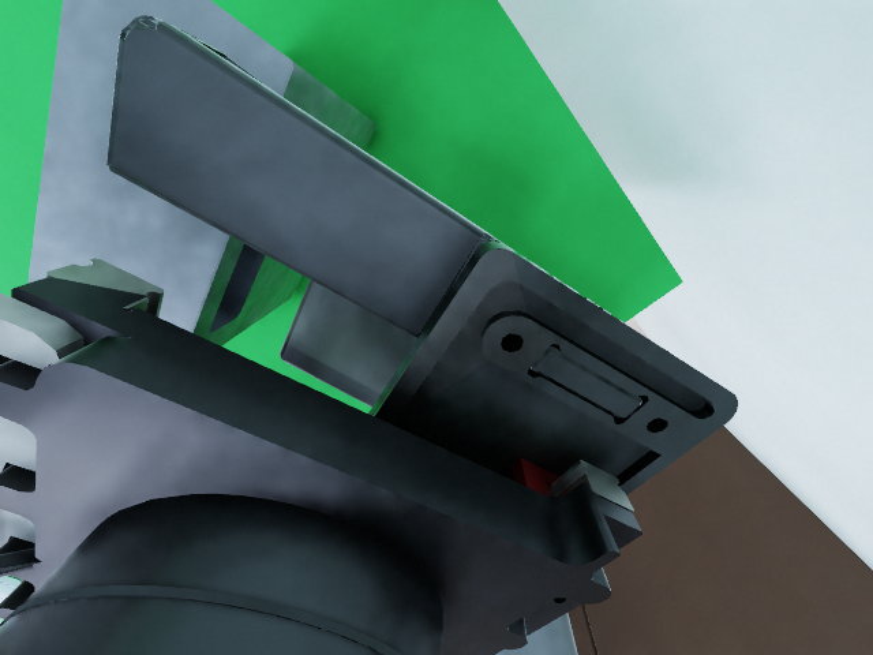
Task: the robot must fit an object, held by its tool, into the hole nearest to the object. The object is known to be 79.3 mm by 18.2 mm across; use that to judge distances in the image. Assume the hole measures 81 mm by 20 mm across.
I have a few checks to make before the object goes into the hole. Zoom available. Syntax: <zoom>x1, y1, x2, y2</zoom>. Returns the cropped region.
<zoom>140, 70, 460, 390</zoom>
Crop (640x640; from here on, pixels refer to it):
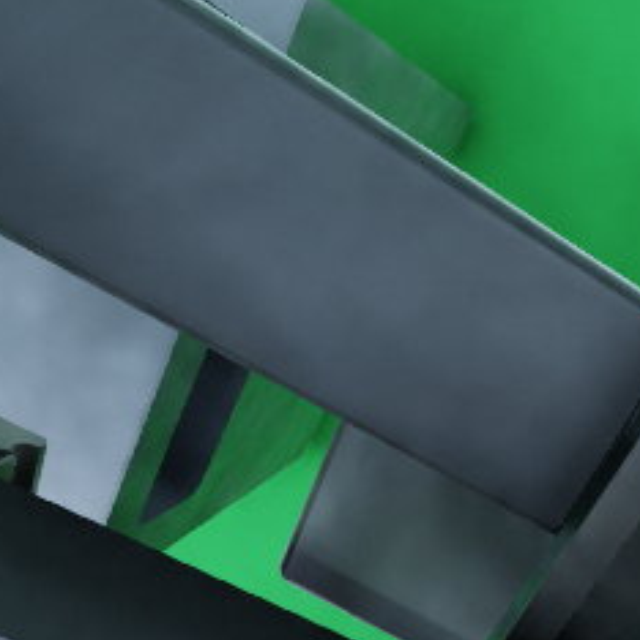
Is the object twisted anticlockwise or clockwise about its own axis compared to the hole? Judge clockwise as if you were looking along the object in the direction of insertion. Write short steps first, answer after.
Across its leading end, its midline runs from (290, 555) to (413, 266)
Matched to the hole, that would run from (283, 562) to (419, 264)
So it's rolled about 5° anticlockwise
=> Anticlockwise
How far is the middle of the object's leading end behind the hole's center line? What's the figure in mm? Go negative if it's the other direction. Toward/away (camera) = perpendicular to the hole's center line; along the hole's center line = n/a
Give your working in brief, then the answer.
Leading end at (344, 428), hole at (236, 346)
Gap along the axis ≈ 20.5 mm
Pushed straight in, it lands at (256, 375)
Its miss has a component of 32.2 px away from the viewer
Scale that way ≈ 1.94 px/mm
Offset = 32.2 / 1.94 = 16.6 mm
=> 16.6
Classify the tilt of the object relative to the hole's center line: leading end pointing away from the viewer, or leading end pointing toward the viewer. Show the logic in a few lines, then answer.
If it were straight, the object would be seen about 79° from end-on
It's seen about 77° from end-on
Its back end leans 79 - 77 = 2° toward the viewer, so its leading end points away from the viewer
=> Away
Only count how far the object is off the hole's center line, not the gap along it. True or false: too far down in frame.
True
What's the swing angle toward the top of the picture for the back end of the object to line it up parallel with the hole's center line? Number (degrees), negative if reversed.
-2
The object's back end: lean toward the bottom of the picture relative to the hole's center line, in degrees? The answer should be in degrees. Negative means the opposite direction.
-2
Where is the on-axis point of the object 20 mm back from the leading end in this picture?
(427, 475)
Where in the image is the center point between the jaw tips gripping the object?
(624, 585)
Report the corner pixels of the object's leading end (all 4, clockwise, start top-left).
(396, 271), (429, 261), (308, 538), (271, 575)
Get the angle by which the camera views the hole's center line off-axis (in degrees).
69°
